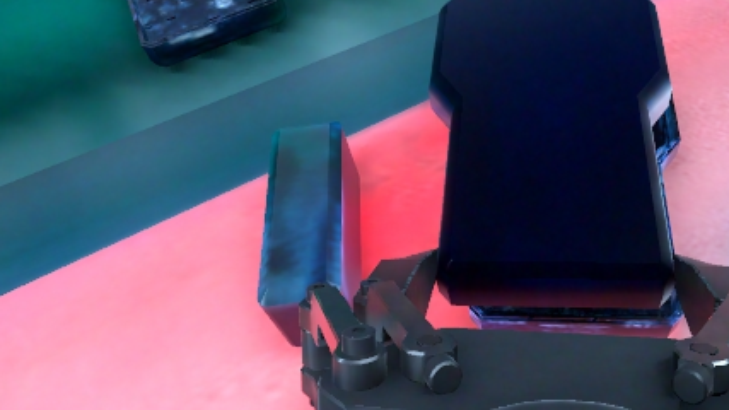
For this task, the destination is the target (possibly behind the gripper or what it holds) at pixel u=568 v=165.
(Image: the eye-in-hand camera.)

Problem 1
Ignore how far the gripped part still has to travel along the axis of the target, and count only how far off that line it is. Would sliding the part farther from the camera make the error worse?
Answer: No
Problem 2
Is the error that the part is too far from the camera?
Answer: No
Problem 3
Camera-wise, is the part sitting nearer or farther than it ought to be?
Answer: nearer
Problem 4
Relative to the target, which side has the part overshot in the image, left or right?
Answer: Left
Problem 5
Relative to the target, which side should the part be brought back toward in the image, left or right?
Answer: Right
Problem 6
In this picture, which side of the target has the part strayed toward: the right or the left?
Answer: It has strayed toward the left.
